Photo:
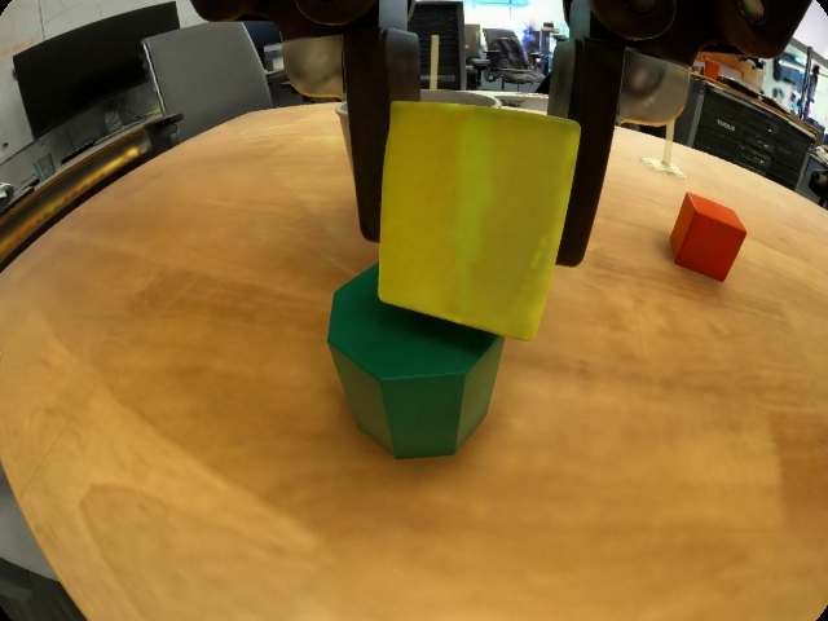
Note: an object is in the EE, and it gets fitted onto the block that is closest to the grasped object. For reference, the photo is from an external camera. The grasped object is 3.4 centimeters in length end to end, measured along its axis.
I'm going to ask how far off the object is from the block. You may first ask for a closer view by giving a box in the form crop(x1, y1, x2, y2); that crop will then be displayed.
crop(210, 30, 640, 460)
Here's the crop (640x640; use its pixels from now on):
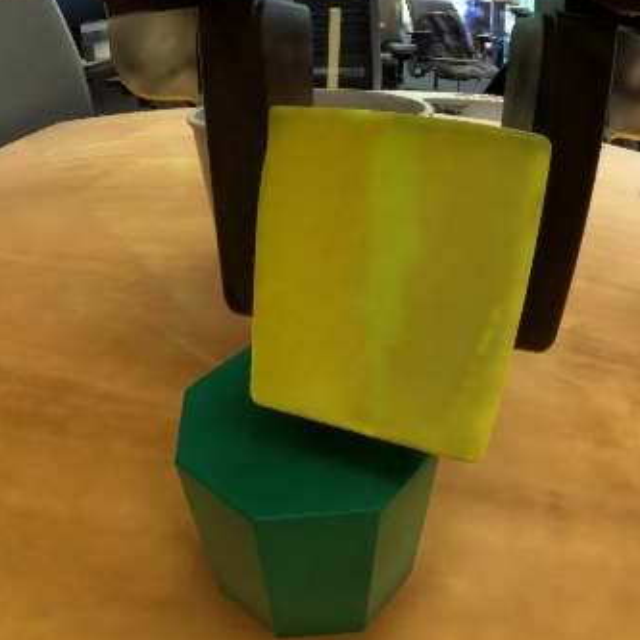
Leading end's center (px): (373, 383)
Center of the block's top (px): (305, 411)
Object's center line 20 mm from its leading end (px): (392, 236)
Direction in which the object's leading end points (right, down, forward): [-0.07, 0.86, 0.50]
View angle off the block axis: 47°
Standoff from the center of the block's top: 6.2 mm
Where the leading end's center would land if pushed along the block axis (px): (370, 416)
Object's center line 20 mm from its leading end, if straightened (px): (379, 246)
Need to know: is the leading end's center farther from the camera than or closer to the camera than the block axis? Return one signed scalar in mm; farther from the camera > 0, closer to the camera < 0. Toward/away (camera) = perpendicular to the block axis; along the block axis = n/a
-1.0
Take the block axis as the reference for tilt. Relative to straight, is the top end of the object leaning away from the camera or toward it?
It leans 14 degrees away from the camera.
